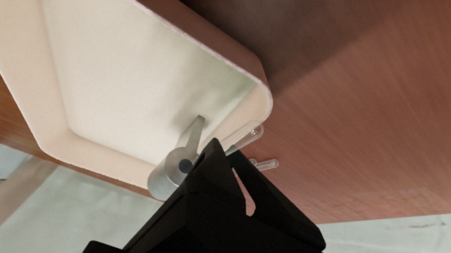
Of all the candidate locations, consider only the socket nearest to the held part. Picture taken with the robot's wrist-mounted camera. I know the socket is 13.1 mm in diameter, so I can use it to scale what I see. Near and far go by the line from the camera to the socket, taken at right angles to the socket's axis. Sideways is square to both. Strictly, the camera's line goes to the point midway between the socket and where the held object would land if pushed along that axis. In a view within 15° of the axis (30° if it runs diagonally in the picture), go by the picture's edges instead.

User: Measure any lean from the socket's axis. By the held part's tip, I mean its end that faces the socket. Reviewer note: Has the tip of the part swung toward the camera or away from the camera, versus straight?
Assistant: The tip has swung 4° away from the camera.
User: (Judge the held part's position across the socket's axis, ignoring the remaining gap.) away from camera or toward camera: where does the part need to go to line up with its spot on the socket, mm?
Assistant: toward camera, 9.4 mm
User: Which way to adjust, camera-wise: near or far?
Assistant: Near.
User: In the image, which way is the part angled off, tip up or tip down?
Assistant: Tip up
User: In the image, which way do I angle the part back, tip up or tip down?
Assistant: Tip down
